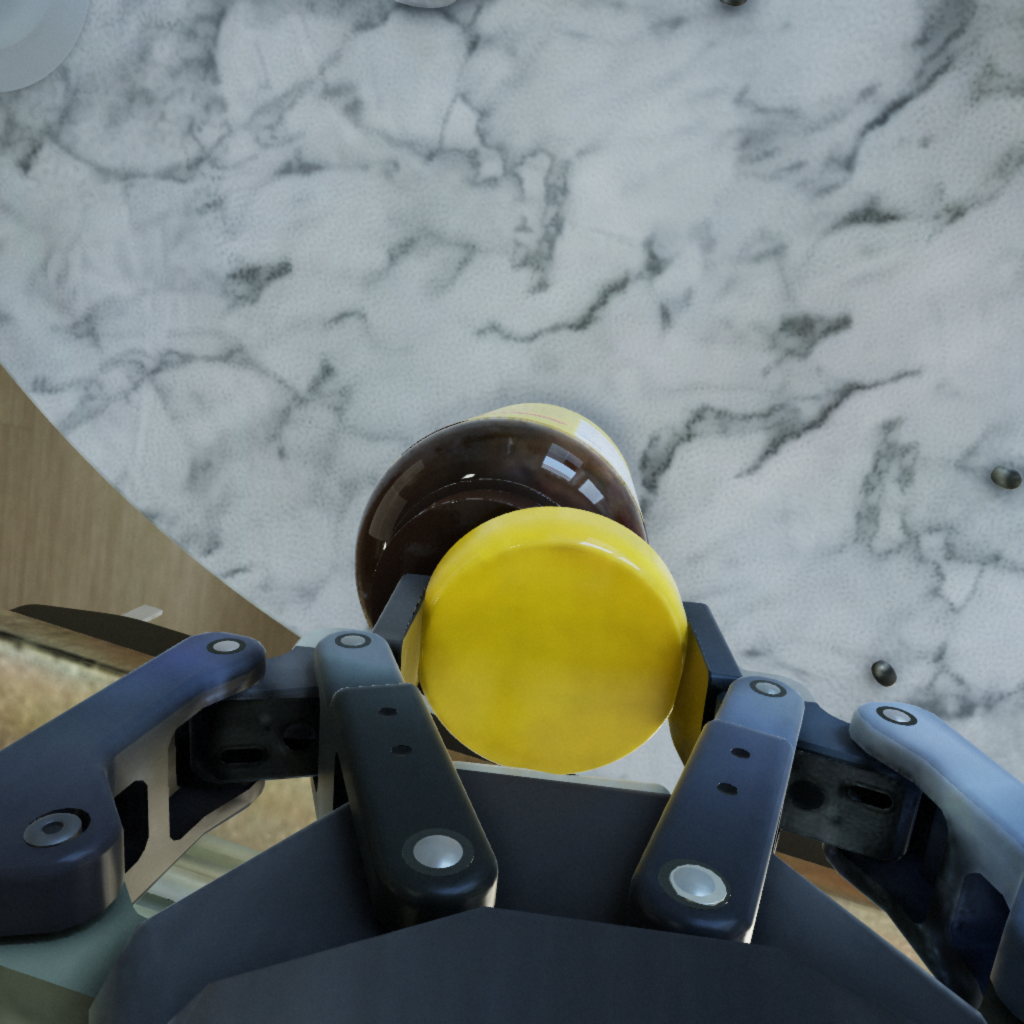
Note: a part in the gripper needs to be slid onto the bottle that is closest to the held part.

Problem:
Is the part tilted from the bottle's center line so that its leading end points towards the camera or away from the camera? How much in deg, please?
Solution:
8.3° towards
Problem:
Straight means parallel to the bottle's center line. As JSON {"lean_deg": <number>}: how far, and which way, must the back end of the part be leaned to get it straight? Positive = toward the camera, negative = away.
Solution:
{"lean_deg": 8.3}
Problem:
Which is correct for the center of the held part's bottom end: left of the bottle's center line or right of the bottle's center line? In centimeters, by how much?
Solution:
1.68 cm right
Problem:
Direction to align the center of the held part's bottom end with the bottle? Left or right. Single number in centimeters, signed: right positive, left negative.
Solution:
-1.68
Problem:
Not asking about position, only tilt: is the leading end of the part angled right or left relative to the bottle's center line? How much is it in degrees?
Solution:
6.1° left
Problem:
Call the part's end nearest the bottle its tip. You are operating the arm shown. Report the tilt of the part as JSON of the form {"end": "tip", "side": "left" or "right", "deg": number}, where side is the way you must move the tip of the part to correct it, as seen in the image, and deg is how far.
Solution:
{"end": "tip", "side": "right", "deg": 6.1}
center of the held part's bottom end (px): (551, 630)
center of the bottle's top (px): (476, 608)
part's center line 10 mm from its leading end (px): (550, 653)
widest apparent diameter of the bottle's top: 221 px
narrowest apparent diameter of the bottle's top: 207 px
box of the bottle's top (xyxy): [370, 499, 587, 712]
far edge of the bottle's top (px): (441, 705)
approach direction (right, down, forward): [0.11, -0.17, 0.98]
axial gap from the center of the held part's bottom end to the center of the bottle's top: 0.51 cm
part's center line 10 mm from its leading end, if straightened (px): (547, 645)
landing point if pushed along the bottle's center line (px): (552, 622)
